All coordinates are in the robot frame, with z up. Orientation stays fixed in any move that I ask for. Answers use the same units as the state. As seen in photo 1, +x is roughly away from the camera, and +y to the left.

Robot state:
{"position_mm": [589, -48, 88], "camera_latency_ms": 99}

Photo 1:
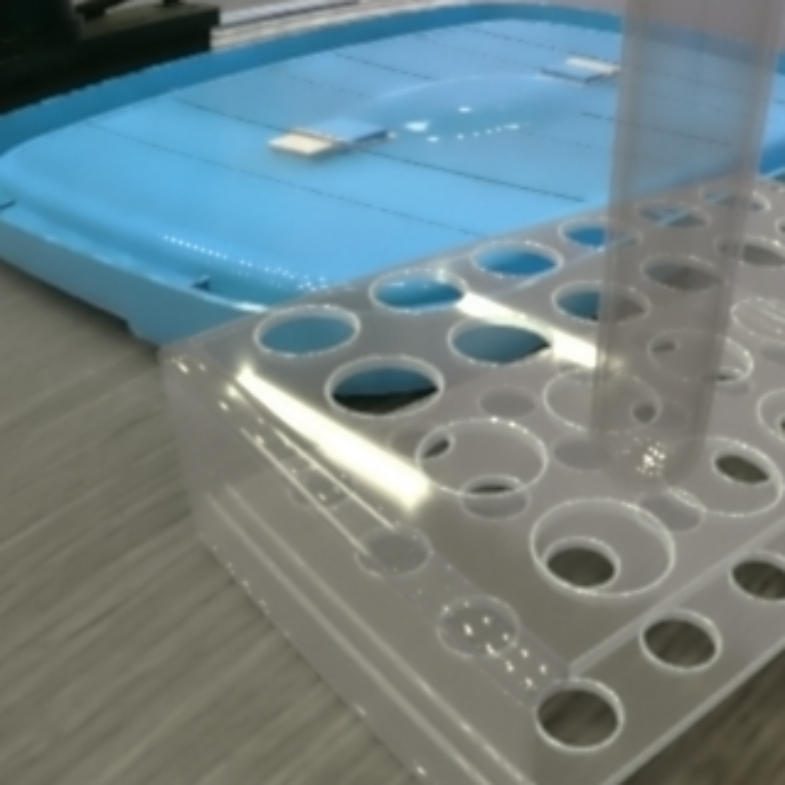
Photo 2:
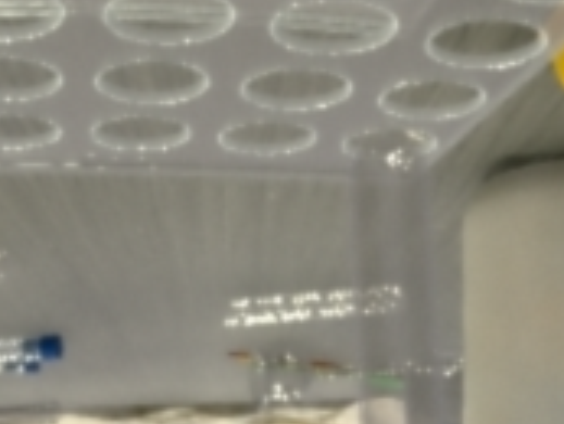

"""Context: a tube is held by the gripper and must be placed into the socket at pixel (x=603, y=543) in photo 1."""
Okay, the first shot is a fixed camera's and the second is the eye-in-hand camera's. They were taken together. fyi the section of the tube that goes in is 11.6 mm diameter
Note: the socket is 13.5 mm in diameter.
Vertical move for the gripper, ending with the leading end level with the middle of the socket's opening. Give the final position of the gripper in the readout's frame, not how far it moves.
[589, -48, 86]

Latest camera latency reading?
99 ms
